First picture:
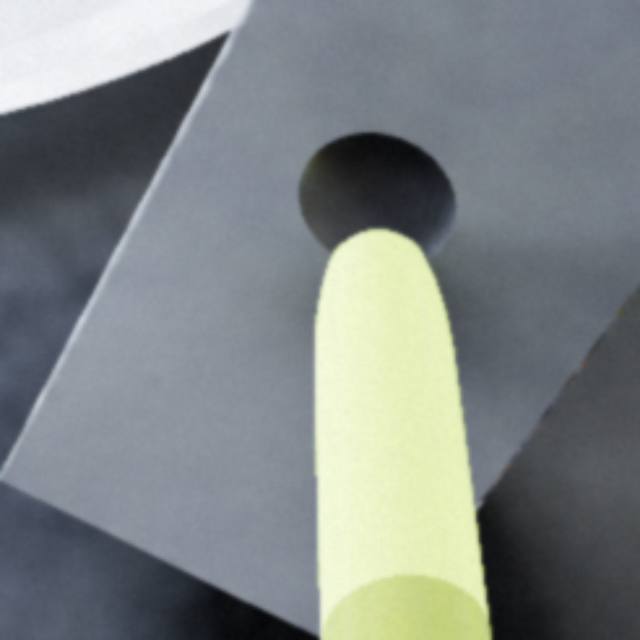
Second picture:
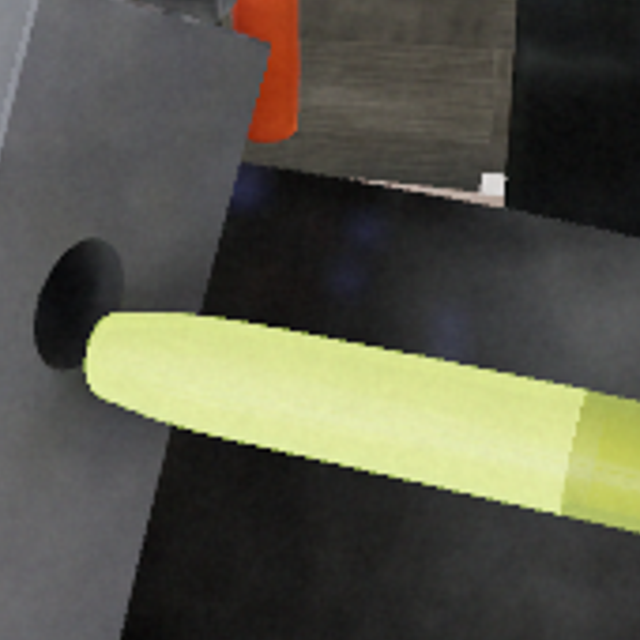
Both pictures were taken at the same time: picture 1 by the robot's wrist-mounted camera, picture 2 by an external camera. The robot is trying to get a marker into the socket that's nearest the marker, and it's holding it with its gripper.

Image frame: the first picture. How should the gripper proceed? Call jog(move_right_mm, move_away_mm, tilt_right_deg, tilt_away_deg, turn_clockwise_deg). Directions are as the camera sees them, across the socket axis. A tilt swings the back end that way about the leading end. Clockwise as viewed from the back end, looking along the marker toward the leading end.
jog(-1.9, -5.2, -12, 4, 0)
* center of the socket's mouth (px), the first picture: [377, 203]
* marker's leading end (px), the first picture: [377, 266]
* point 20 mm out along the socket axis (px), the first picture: [334, 325]
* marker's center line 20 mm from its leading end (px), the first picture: [386, 392]
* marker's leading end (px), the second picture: [101, 352]
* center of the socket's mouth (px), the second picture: [80, 304]
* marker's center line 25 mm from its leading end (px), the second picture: [322, 398]
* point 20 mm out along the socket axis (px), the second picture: [235, 363]
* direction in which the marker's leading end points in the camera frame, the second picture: [-0.95, -0.22, 0.22]
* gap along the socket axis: 2.1 mm
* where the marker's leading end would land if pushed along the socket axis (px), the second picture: [85, 346]
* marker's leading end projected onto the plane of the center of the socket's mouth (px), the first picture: [381, 254]
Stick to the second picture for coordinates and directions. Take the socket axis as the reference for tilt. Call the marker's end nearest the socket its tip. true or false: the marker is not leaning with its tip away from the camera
true
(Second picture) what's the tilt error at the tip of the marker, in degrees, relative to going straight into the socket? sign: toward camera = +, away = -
+9.1°
